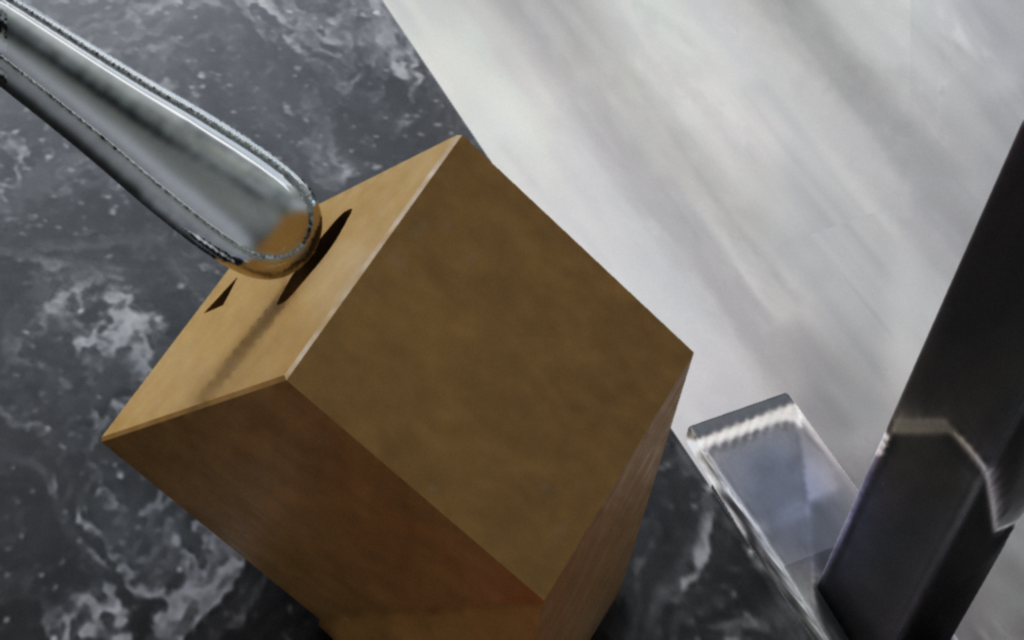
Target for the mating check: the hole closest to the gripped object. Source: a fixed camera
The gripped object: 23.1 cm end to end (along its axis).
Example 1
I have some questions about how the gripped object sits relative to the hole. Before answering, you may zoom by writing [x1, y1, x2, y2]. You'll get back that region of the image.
[20, 0, 520, 500]
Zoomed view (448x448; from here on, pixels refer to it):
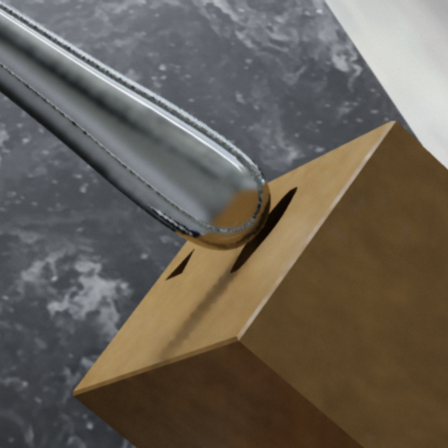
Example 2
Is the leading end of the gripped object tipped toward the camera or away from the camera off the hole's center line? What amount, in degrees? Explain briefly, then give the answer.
If it were straight, the gripped object would be seen about 78° from end-on
It's seen about 82° from end-on
Its back end leans 82 - 78 = 4° away from the camera, so its leading end points toward the camera
Answer: Toward, 4°
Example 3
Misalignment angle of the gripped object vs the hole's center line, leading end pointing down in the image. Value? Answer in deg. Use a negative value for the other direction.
-6
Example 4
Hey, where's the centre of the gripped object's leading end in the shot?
(261, 227)
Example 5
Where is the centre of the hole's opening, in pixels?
(264, 229)
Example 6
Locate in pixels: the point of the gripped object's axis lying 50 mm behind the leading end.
(46, 76)
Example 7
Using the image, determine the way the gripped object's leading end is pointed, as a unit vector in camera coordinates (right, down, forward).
[0.79, 0.56, 0.24]
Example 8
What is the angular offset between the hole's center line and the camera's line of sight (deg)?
78°
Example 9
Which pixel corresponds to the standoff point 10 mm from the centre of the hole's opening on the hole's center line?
(226, 196)
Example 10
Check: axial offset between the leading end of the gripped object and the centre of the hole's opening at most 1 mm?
Yes
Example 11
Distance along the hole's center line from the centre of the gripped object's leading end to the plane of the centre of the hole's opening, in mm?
0.6 mm
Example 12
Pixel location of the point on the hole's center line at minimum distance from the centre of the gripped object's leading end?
(261, 227)
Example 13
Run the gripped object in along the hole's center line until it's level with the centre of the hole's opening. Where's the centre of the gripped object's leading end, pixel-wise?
(264, 229)
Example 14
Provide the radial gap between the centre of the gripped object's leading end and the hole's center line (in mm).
0.2 mm
